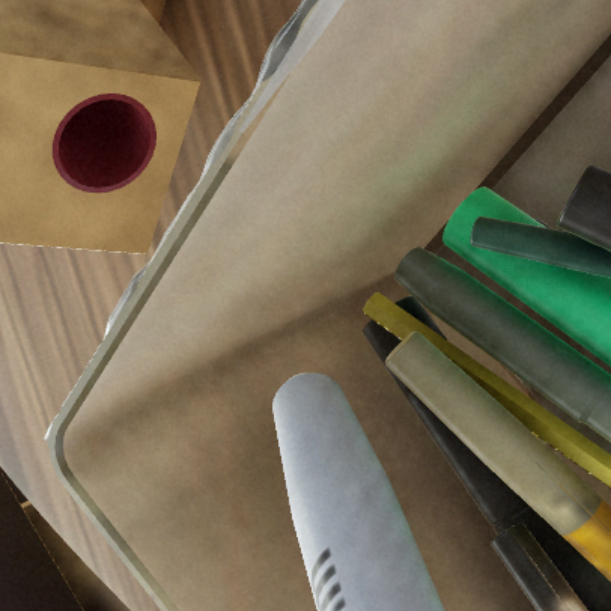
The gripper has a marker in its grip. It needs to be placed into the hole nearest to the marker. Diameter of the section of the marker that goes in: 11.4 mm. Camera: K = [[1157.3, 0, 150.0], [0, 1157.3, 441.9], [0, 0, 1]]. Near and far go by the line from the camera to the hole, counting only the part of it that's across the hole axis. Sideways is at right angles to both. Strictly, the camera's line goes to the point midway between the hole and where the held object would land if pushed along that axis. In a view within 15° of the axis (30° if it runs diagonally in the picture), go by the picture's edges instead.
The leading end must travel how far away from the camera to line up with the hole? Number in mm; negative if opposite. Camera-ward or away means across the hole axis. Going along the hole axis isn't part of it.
3

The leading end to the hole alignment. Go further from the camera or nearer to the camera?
further
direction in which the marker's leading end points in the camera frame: [-0.09, -0.60, 0.80]
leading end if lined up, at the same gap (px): (271, 428)
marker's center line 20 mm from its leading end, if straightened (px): (374, 500)
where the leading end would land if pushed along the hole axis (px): (125, 111)
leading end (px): (302, 389)

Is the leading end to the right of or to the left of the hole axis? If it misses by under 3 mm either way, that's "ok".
right

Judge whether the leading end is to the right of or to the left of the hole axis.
right

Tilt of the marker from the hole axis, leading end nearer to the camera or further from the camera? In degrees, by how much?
11 degrees further

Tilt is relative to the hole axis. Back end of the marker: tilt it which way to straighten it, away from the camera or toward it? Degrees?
Away from the camera, 11°
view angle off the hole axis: 32 degrees
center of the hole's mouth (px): (104, 144)

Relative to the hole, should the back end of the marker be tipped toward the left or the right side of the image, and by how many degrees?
Toward the right side, 8 degrees
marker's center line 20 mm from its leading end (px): (338, 491)
